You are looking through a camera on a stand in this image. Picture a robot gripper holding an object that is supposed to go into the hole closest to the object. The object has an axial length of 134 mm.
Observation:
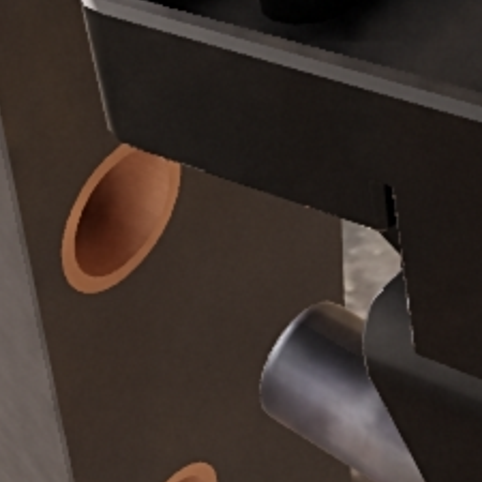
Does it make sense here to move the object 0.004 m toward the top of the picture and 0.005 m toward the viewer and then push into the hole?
Yes. It's already straight, so go ahead.
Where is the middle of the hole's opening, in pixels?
(122, 213)
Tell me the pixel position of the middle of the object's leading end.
(295, 355)
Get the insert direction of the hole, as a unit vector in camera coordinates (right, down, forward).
[-0.74, -0.40, 0.54]
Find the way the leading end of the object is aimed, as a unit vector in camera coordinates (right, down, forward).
[-0.75, -0.42, 0.52]
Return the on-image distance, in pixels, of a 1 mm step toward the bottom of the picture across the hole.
9.0
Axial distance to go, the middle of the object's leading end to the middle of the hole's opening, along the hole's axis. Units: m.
0.024 m
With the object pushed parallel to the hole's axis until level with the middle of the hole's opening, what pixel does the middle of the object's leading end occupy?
(122, 256)
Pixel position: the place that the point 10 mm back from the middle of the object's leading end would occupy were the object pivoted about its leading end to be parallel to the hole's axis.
(373, 400)
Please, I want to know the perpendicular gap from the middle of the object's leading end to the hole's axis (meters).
0.006 m
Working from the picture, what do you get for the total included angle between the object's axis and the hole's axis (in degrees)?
1°
